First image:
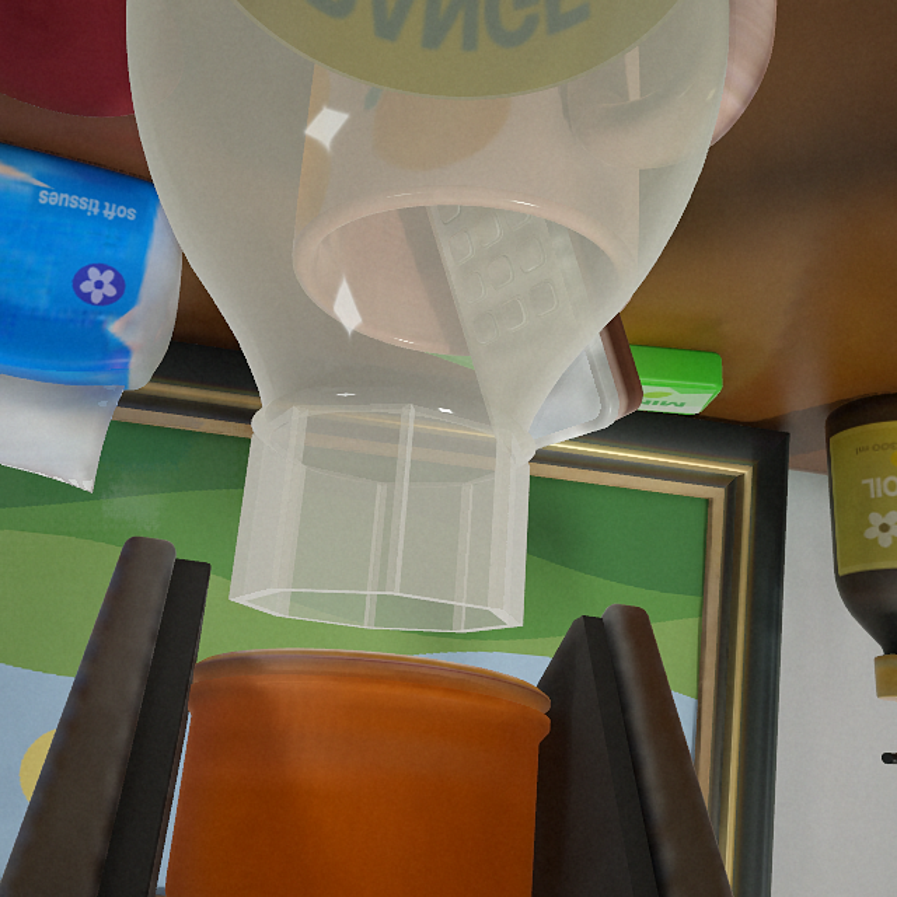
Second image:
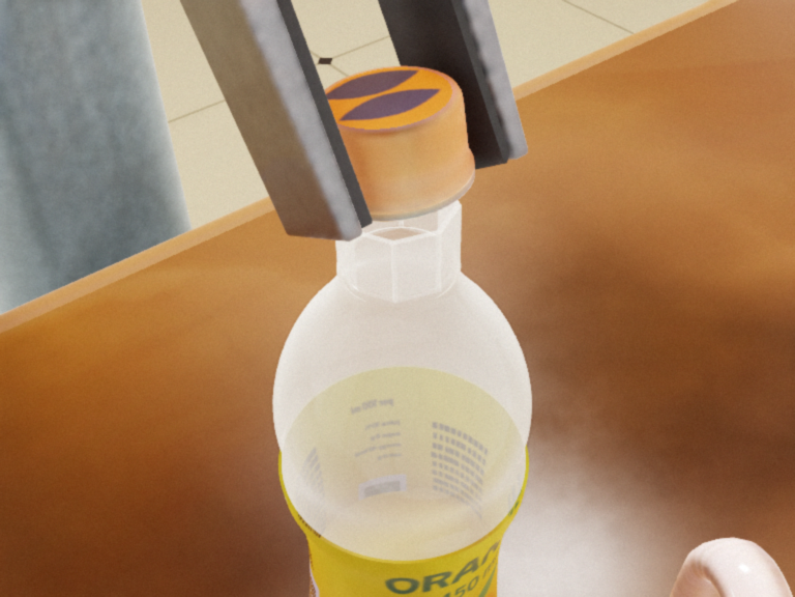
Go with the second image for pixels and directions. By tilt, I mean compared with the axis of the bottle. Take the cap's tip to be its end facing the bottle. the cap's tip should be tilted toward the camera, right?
no

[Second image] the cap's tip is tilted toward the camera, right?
yes

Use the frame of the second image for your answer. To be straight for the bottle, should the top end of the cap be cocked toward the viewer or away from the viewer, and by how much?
Toward the viewer, 4°

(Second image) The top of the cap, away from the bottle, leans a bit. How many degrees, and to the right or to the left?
4° to the left

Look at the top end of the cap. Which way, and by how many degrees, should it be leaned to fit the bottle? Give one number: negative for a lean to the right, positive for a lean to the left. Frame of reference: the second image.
-4°

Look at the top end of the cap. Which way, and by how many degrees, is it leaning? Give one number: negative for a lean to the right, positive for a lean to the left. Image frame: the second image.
+4°
